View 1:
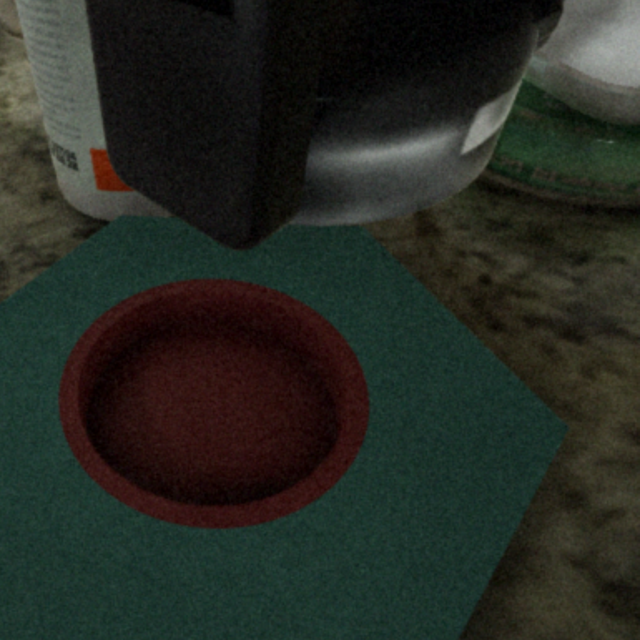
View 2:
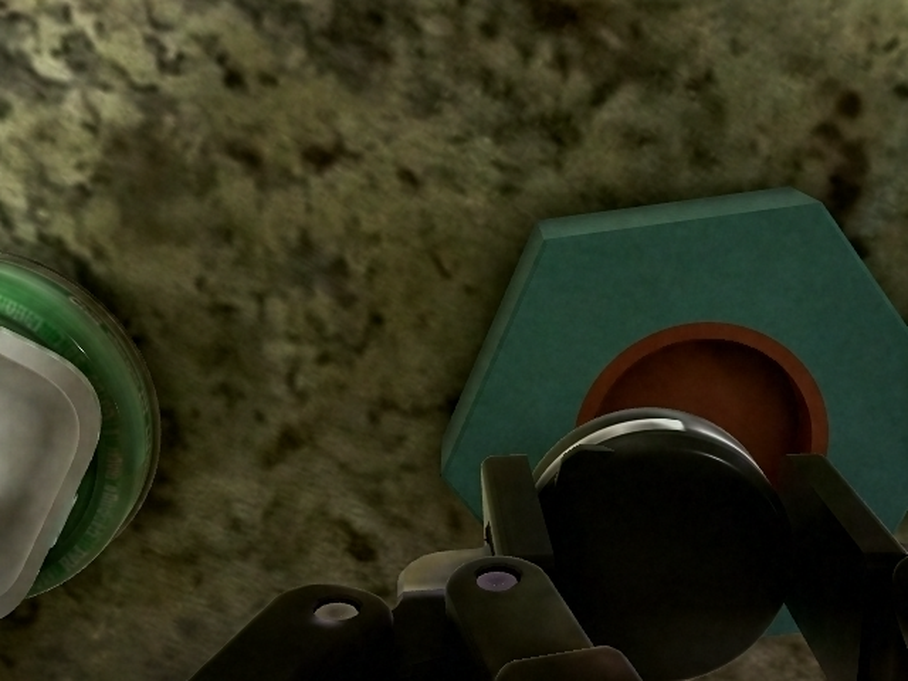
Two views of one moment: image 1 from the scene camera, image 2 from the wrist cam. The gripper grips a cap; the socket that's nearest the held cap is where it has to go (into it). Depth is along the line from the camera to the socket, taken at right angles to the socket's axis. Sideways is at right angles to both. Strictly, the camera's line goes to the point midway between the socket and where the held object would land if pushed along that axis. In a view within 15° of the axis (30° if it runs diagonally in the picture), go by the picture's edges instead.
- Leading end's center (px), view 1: (307, 127)
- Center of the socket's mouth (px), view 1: (206, 381)
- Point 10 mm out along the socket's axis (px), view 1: (205, 340)
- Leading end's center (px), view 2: (643, 526)
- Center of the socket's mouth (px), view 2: (700, 444)
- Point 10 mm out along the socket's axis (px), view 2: (712, 465)
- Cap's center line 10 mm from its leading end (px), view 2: (654, 555)
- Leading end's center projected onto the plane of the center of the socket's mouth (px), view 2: (611, 439)
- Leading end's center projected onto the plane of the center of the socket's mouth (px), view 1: (283, 330)

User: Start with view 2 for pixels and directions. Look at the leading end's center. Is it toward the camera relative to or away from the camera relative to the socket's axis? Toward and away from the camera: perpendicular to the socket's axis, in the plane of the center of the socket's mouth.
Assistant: Toward

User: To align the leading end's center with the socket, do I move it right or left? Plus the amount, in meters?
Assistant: Right, 0.0148 m

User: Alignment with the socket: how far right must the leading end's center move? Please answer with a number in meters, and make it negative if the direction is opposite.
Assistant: 0.0148

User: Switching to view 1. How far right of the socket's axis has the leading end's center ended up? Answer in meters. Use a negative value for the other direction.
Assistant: 0.0120

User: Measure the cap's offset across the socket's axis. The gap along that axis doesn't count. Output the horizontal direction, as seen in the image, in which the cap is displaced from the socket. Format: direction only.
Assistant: right
